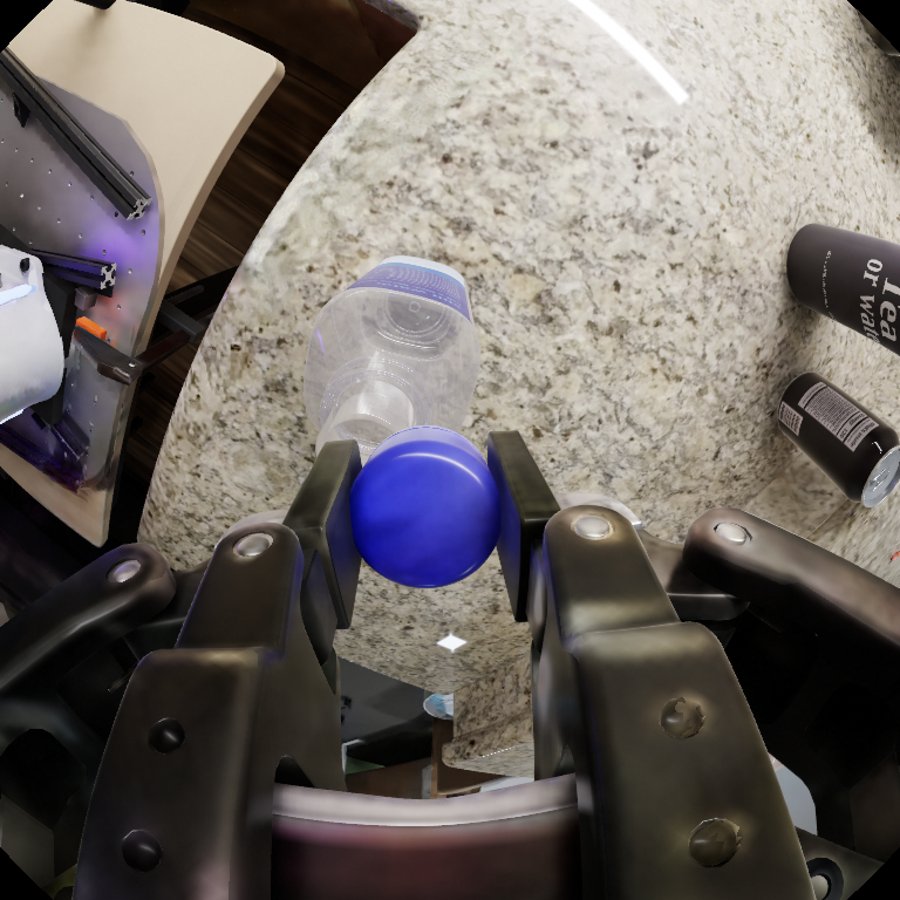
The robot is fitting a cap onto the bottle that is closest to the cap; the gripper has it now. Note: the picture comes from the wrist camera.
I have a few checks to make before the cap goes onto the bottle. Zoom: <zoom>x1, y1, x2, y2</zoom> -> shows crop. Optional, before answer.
<zoom>240, 310, 640, 710</zoom>
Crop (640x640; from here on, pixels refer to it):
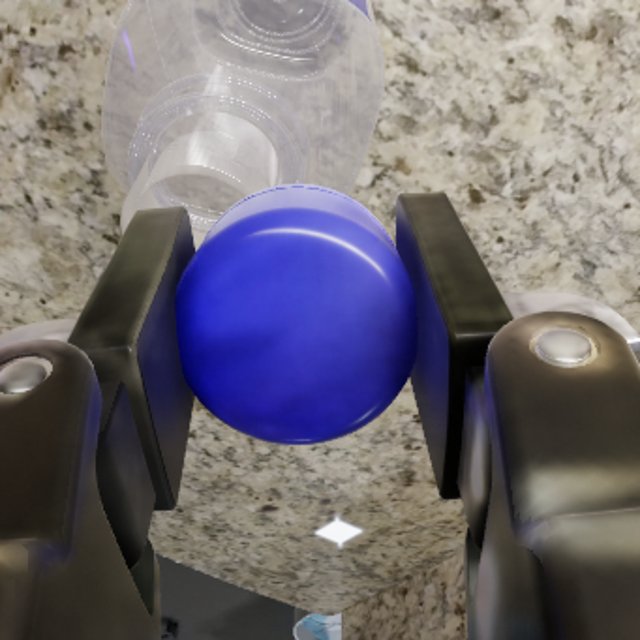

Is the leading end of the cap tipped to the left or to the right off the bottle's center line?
Right

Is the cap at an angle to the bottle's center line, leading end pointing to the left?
No

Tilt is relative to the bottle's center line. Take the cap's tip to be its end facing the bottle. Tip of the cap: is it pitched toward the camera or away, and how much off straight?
Away, 22°

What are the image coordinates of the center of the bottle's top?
[195, 233]

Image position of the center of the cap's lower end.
[298, 286]

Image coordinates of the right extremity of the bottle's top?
[272, 249]

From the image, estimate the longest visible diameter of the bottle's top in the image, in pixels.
155 px

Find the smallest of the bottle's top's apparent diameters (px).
126 px

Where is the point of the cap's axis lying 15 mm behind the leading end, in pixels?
[296, 318]

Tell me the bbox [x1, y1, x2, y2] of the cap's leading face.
[195, 183, 401, 382]

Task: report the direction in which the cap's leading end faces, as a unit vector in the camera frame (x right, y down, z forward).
[-0.04, -0.18, 0.98]

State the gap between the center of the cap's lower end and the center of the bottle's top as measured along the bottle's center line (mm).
10.5 mm

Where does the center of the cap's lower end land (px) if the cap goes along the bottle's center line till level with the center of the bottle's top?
[301, 246]

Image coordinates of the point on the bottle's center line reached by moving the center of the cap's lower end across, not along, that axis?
[183, 272]
